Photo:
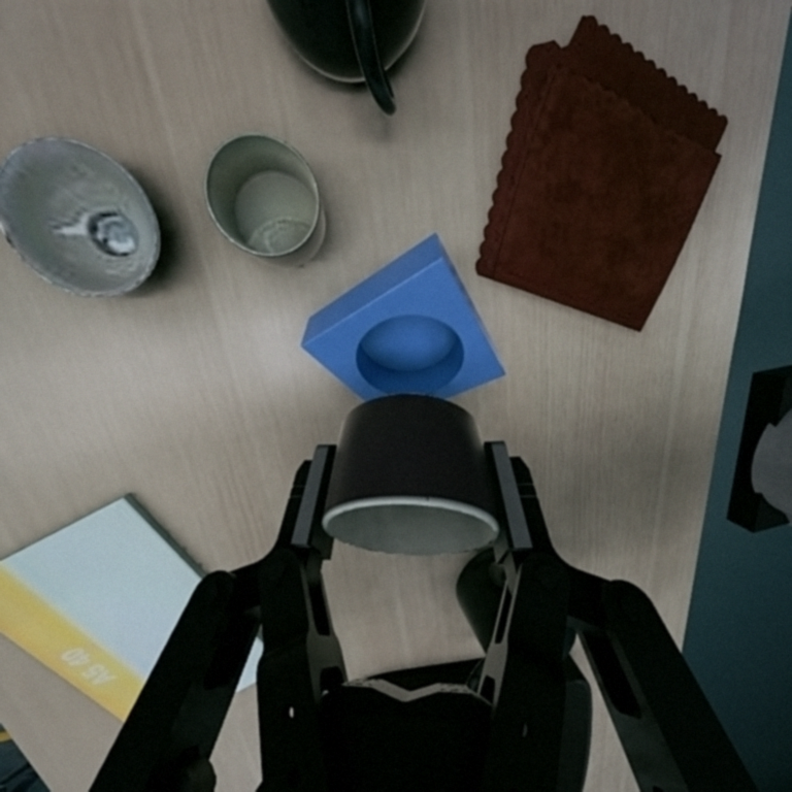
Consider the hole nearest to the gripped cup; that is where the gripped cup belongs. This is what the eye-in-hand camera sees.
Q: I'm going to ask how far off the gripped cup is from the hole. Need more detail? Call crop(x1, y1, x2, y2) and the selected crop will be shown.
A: crop(150, 180, 570, 600)
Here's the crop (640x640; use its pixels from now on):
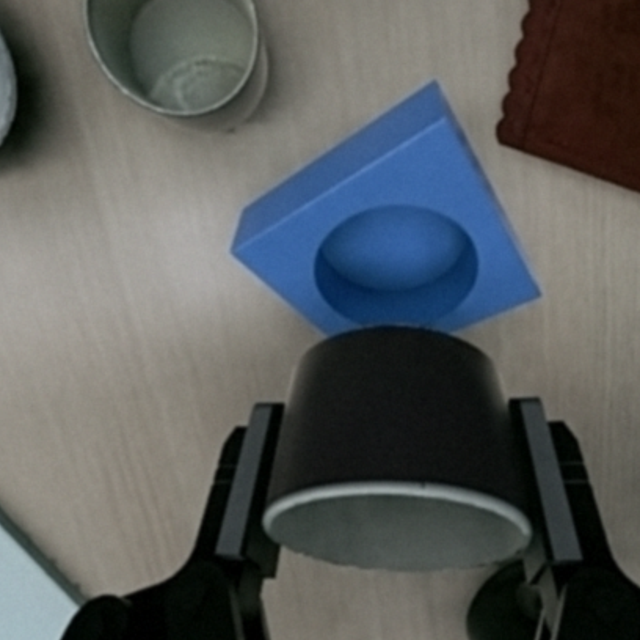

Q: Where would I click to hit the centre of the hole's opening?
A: x=395, y=275

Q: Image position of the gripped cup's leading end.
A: x=395, y=385

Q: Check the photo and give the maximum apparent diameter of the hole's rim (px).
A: 165 px

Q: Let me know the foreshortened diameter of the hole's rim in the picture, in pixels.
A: 124 px

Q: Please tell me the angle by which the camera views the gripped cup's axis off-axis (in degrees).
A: 57 degrees

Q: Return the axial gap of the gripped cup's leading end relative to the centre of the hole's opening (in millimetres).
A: 55.3 mm

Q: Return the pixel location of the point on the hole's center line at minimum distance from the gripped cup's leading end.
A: x=404, y=402

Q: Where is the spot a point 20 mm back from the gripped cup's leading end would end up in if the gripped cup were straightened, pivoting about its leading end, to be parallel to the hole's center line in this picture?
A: x=399, y=453

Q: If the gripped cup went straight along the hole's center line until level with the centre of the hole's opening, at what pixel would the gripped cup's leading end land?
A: x=389, y=256

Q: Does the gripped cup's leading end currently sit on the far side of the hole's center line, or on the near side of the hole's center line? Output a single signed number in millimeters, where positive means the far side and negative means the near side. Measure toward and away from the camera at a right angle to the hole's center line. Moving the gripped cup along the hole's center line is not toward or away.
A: -9.2

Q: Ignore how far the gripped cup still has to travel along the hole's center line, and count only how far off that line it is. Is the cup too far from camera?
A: No

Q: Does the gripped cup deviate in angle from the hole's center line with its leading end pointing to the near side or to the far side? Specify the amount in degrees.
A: 0 degrees

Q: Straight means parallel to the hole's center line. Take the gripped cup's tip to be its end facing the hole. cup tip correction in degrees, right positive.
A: -3
